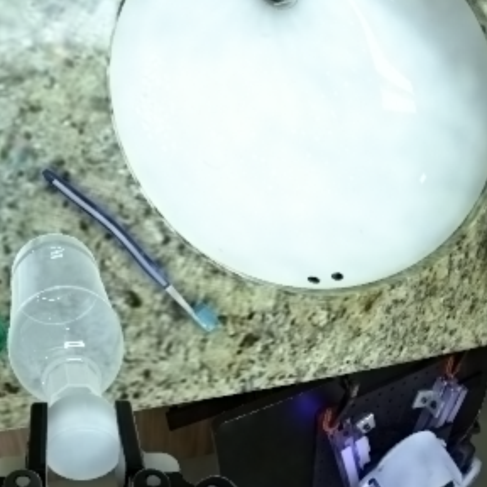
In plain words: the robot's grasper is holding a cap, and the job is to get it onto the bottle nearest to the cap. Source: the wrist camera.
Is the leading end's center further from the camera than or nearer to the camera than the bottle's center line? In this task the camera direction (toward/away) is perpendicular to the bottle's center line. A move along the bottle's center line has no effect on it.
Nearer
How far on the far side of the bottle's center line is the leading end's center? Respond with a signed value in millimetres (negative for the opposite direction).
-6
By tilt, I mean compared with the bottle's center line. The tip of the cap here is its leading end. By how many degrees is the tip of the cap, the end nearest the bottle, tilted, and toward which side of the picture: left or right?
5° to the right
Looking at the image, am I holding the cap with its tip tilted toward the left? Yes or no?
No
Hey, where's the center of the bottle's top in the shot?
x=75, y=405
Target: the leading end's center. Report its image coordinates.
x=81, y=422
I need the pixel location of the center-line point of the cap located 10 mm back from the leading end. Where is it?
x=82, y=439
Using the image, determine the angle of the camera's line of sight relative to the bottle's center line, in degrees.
39 degrees
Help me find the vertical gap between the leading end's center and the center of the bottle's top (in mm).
18 mm
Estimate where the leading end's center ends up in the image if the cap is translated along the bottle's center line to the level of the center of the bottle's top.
x=75, y=393
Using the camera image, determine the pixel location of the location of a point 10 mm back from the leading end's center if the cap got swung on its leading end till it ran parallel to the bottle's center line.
x=84, y=439
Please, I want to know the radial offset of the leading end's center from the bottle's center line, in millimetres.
6 mm
